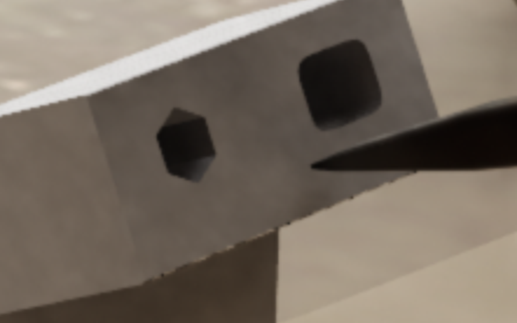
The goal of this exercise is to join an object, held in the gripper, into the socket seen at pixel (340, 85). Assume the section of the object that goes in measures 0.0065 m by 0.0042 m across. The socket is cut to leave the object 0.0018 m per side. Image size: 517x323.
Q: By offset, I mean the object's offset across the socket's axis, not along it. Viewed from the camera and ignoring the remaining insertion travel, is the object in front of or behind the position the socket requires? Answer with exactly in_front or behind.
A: in_front
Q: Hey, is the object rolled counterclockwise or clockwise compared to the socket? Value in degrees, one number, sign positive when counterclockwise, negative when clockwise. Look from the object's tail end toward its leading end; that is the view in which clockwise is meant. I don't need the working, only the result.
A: +1
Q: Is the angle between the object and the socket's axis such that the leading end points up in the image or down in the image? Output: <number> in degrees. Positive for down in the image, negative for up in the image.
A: -3
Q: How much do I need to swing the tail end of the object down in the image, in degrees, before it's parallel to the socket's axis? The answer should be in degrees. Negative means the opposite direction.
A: -3
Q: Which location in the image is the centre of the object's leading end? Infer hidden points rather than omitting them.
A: x=329, y=159
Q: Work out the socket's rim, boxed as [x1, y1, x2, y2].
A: [293, 34, 386, 136]
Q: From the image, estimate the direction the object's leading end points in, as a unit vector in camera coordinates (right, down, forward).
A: [-0.59, 0.10, 0.80]
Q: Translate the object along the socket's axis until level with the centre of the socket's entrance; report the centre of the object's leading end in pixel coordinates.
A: x=318, y=162
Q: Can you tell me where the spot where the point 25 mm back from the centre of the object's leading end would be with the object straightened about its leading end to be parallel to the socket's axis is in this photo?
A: x=506, y=119
